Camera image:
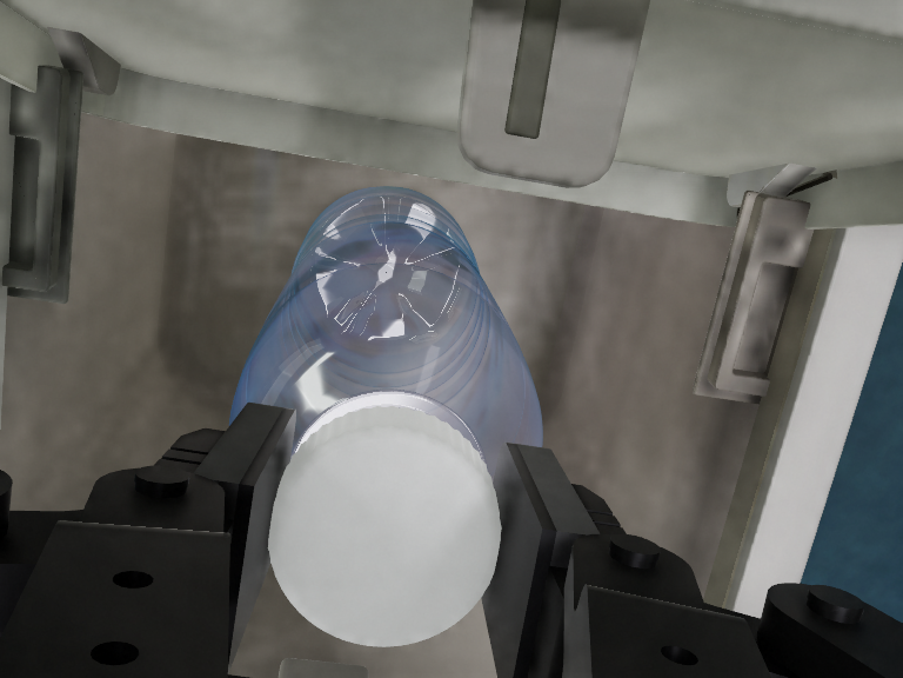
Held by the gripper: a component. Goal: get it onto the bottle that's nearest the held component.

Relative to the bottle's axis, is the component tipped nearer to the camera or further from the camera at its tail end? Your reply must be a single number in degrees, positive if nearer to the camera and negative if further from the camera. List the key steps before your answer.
If it were straight, the component would be seen about 27° from end-on
It's seen about 21° from end-on
Its tail end leans 27 - 21 = 6° nearer to the camera, so its leading end points further from the camera
So: 6
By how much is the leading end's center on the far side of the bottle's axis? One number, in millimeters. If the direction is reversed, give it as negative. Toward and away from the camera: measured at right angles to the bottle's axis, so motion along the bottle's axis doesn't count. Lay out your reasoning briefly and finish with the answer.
Leading end at [386, 512], bottle at [387, 486]
Gap along the axis ≈ 8.2 mm
Pushed straight on, it lands at [386, 487]
Its miss has a component of 0.4 px further from the camera
Scale that way ≈ 6.02 px/mm
Offset = 0.4 / 6.02 = 0.1 mm
So: 0.1
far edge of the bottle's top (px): [389, 577]
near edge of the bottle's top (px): [386, 390]
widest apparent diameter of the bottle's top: 203 px
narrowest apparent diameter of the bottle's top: 183 px
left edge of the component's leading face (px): [275, 514]
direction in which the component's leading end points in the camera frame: [-0.05, -0.18, 0.98]
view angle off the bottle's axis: 26°
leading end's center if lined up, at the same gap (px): [388, 511]
